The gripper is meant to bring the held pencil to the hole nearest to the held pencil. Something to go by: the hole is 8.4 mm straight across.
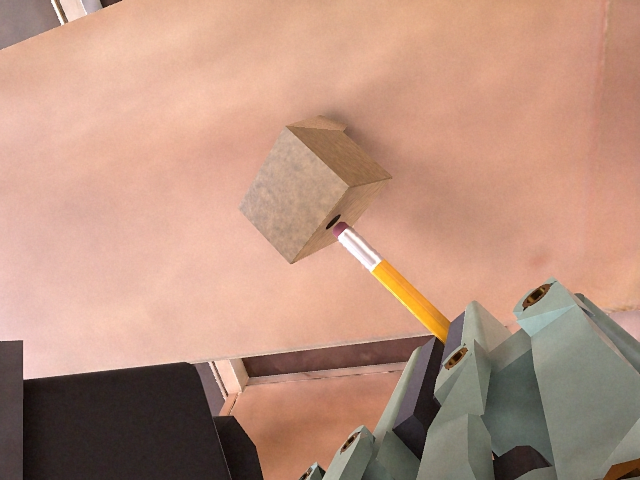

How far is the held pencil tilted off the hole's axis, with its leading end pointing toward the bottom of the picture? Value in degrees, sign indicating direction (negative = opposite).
0
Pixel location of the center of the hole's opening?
[333, 222]
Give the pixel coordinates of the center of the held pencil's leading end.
[336, 226]
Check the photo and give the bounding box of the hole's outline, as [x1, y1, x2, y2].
[325, 214, 340, 229]
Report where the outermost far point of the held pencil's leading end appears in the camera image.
[338, 227]
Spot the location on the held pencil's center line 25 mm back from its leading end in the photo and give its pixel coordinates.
[383, 271]
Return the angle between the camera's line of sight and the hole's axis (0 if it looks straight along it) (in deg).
77
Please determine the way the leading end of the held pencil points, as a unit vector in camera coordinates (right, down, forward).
[-0.69, -0.69, 0.21]
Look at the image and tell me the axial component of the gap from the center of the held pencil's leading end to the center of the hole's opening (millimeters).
3
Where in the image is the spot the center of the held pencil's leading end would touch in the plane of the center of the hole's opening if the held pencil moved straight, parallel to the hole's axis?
[332, 221]
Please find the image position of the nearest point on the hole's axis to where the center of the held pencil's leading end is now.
[337, 226]
